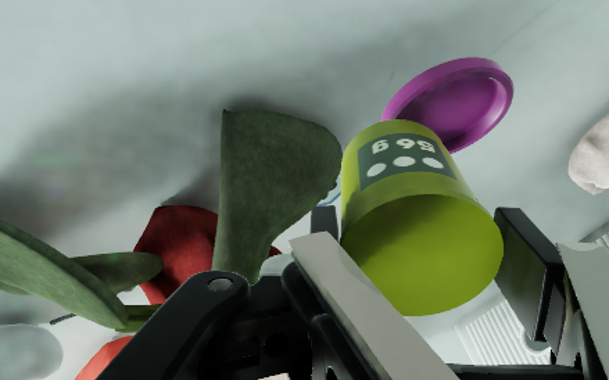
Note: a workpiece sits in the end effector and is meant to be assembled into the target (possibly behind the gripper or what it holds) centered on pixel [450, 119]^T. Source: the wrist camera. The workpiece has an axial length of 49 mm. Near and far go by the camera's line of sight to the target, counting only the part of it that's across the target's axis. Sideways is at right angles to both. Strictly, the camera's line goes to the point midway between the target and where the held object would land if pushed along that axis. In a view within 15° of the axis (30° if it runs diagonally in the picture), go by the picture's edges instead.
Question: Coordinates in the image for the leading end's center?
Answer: (393, 163)

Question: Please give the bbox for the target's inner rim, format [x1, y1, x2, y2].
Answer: [396, 77, 505, 155]

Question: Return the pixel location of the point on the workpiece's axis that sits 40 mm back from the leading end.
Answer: (408, 238)

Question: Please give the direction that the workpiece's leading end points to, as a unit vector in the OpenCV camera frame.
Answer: [-0.01, -0.56, 0.83]

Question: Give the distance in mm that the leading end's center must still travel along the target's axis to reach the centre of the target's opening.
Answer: 9.6 mm

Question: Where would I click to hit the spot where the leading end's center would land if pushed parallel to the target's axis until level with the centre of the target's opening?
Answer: (384, 142)

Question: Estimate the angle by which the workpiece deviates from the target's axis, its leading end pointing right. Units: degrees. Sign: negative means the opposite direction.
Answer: 5

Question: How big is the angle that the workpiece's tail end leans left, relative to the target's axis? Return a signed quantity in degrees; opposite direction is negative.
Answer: 5

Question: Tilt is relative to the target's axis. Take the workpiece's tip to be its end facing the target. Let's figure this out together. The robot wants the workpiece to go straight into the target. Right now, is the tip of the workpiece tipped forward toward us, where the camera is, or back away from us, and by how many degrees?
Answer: Back away from us, 26 degrees.

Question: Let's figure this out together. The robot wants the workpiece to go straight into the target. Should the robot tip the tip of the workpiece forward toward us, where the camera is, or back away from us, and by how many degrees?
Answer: Forward toward us, 26 degrees.

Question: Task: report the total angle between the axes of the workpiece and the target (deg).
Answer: 27 degrees
